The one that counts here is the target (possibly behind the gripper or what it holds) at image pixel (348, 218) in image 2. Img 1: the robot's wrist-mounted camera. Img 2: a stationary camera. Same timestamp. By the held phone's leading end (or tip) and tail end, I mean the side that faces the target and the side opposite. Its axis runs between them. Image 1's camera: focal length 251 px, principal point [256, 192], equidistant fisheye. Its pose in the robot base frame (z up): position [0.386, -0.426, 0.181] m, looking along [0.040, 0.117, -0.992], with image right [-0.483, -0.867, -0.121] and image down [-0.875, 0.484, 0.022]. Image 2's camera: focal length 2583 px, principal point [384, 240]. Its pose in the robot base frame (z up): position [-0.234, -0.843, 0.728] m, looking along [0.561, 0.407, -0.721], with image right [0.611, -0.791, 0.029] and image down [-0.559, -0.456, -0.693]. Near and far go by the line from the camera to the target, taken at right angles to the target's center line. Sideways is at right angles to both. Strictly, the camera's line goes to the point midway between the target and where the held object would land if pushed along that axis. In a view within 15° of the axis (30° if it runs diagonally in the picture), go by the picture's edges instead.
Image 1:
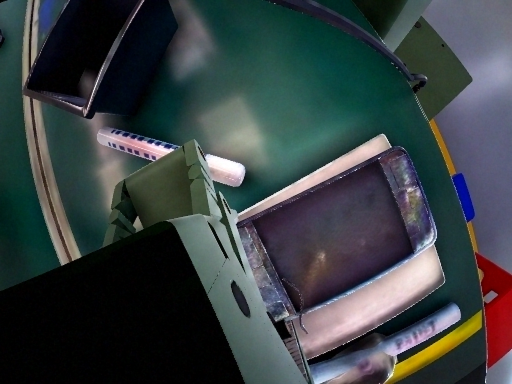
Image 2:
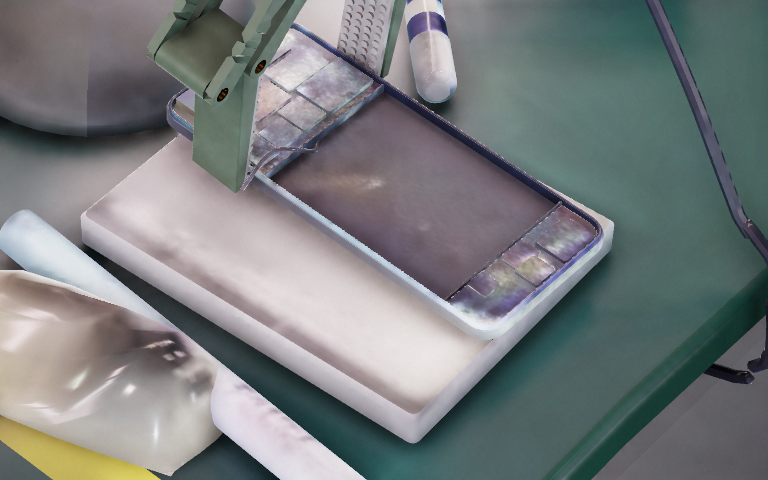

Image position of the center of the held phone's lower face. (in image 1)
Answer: [315, 249]

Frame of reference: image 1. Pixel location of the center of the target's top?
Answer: [327, 271]

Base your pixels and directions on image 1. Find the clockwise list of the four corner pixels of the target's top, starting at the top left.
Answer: [182, 244], [384, 132], [446, 282], [267, 375]

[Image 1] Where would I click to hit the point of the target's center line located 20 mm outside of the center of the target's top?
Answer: [332, 282]

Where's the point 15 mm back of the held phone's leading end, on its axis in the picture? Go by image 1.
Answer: [319, 254]

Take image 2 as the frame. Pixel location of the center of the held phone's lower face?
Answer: [381, 179]

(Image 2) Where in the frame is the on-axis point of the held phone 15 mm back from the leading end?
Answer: [383, 152]

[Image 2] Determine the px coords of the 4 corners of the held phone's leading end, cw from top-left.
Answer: [156, 118], [286, 26], [612, 241], [486, 350]

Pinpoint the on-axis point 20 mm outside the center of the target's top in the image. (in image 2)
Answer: [349, 181]

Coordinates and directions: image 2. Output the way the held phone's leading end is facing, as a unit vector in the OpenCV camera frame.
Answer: [-0.06, 0.67, 0.74]

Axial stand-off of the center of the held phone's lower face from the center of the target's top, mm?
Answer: 5.7 mm

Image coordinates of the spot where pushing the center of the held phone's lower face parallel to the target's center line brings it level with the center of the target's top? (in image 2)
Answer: [380, 189]

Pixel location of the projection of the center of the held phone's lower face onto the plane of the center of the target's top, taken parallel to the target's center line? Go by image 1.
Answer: [314, 247]

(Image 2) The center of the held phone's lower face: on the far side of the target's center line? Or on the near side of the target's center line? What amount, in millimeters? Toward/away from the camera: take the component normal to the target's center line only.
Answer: 16.1 mm to the far side

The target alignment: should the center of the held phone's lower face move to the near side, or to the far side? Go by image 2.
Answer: near side

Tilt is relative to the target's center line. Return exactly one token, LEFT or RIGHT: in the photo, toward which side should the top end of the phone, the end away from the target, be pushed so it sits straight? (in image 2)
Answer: LEFT

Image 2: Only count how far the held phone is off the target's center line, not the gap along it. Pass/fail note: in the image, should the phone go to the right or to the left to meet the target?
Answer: To the left

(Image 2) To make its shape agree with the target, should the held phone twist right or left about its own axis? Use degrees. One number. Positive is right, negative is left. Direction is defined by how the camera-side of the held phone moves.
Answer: 3

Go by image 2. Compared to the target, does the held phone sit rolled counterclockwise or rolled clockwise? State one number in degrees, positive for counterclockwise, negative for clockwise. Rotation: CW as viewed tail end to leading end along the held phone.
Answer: -3

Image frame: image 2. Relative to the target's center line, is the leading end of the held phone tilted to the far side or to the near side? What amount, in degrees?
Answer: 2 deg to the far side

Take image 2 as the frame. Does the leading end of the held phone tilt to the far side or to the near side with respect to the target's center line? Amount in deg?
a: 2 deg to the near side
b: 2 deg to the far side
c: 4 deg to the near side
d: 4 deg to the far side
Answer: b
